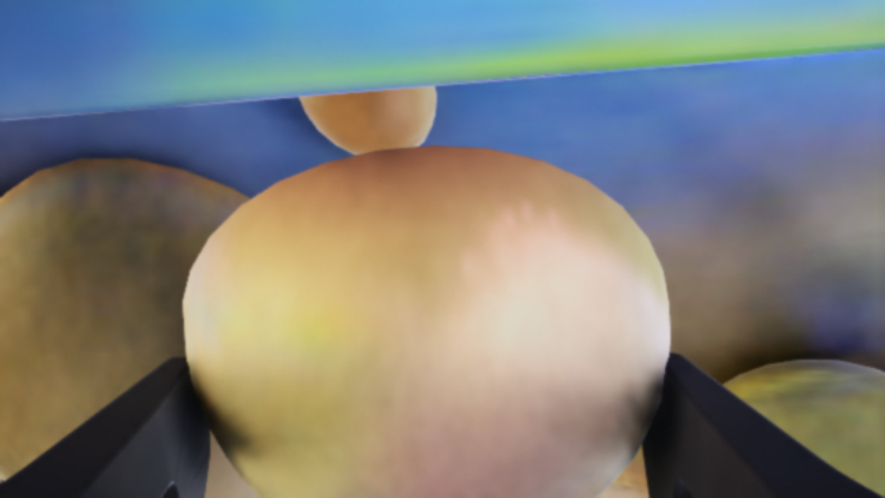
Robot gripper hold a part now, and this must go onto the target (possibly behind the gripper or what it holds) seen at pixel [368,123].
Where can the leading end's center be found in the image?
x=430, y=328
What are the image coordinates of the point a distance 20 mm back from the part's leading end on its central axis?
x=432, y=478
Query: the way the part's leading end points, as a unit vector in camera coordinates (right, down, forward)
[-0.02, -0.71, 0.70]
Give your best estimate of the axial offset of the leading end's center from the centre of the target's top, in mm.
30.2 mm
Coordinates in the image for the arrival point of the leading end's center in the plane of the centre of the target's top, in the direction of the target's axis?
x=408, y=164
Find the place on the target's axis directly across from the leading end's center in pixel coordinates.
x=382, y=287
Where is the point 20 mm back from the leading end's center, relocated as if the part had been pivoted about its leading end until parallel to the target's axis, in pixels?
x=449, y=475
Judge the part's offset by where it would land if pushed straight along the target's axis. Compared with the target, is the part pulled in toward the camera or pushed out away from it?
Pushed out
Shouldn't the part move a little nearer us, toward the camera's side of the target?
Yes
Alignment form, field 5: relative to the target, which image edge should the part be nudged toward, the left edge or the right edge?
Left edge
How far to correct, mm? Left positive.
4.8 mm
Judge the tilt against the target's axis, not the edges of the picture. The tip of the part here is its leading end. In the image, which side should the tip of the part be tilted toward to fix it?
Left
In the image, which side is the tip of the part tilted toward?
Right
